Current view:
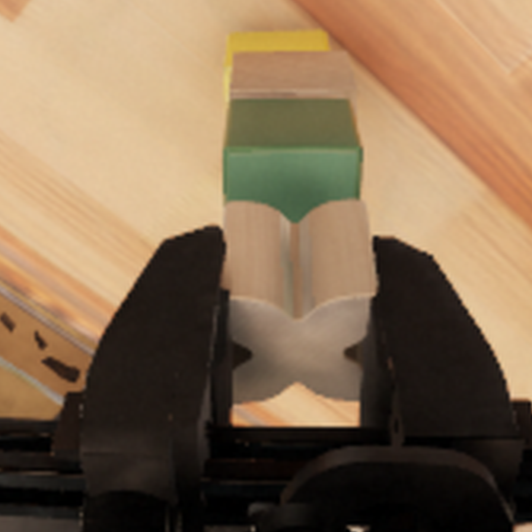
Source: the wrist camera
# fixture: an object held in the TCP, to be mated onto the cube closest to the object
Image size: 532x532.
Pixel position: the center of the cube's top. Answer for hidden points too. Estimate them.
[292, 211]
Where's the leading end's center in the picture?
[294, 253]
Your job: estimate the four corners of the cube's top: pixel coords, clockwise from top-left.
[221, 148], [364, 147], [357, 268], [226, 270]
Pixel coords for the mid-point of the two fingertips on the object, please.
[296, 287]
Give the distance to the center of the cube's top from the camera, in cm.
18.0 cm
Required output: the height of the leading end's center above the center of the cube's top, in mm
28.4
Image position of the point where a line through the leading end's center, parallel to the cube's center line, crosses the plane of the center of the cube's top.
[290, 180]
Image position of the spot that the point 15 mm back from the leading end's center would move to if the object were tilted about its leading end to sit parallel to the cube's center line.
[297, 302]
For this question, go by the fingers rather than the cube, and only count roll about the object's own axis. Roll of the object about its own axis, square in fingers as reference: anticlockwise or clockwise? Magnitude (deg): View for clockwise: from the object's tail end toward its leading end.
2 degrees anticlockwise
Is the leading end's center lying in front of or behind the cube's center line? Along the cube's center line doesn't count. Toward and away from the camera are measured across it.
In front
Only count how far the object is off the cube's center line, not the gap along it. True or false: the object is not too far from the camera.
True
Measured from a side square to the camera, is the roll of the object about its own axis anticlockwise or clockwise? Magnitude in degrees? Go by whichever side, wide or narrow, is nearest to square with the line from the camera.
1 degree clockwise
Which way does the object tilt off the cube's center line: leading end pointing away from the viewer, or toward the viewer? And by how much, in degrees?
8 degrees toward
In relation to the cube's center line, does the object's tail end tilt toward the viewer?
No
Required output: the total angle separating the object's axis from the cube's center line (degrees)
8
